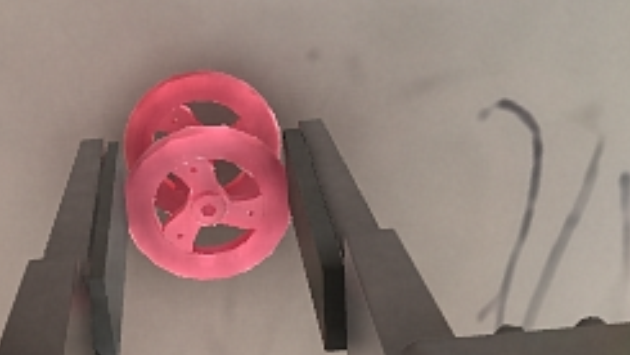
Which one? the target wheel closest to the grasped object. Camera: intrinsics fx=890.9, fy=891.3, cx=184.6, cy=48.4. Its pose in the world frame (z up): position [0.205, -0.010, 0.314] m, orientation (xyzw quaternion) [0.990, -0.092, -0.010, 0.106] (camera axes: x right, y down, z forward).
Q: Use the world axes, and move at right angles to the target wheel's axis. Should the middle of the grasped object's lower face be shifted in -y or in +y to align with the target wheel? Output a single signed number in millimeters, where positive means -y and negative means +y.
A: -5.2
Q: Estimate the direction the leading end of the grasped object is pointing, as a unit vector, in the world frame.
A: [0.00, 0.13, -0.99]
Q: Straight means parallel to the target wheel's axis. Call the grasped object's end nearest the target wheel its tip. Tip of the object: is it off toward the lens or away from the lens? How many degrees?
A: Toward the lens, 7.6°
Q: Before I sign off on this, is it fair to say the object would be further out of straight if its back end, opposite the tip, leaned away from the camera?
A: Yes
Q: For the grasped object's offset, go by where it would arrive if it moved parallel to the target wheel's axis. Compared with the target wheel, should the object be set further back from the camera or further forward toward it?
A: Further forward
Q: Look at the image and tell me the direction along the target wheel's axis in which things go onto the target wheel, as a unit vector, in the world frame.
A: [0.00, 0.00, -1.00]
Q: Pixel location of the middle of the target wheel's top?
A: [202, 151]
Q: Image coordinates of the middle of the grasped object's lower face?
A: [207, 196]
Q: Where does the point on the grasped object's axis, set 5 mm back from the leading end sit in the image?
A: [208, 210]
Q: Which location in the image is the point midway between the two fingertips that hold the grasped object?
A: [204, 170]
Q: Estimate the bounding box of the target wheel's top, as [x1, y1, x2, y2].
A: [125, 76, 279, 223]
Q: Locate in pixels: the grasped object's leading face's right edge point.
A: [289, 191]
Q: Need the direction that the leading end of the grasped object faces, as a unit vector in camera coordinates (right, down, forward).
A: [-0.02, -0.34, 0.94]
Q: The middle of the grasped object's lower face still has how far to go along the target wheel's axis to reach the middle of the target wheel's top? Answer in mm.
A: 10.7 mm
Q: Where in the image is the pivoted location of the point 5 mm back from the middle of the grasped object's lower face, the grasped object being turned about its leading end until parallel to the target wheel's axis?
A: [208, 207]
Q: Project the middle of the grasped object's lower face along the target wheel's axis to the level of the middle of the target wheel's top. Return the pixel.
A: [205, 176]
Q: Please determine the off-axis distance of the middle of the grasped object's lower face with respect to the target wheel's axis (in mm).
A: 5.2 mm
